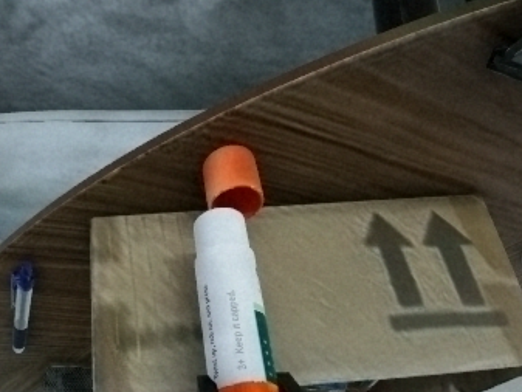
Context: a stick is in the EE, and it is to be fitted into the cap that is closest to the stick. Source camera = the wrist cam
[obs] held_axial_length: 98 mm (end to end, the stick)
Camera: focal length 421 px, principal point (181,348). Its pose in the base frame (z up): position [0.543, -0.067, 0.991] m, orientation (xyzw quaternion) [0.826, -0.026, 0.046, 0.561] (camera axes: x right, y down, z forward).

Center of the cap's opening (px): (236,205)
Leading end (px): (218,225)
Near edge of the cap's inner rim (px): (233,188)
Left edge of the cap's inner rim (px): (210,211)
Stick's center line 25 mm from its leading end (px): (225,271)
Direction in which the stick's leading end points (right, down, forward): [-0.09, -0.92, 0.38]
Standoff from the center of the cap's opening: 11.6 mm
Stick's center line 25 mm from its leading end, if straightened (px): (226,271)
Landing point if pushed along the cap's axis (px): (215,205)

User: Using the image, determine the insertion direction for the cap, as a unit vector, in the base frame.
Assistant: [0.00, 0.00, -1.00]

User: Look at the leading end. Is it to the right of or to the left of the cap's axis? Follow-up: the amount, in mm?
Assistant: Left, 9.3 mm

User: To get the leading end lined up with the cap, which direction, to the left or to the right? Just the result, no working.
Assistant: Right

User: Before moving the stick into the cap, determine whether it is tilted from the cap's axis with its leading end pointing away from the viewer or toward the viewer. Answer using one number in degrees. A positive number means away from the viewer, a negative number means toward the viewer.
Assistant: 1

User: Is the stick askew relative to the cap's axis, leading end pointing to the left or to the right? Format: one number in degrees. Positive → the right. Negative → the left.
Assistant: 1

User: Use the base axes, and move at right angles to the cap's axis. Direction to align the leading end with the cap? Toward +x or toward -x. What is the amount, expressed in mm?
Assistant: +x, 9.9 mm

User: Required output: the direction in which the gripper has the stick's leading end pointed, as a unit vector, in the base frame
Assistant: [0.02, -0.01, -1.00]

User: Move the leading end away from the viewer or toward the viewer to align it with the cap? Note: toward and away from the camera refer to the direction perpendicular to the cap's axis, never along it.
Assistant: Away
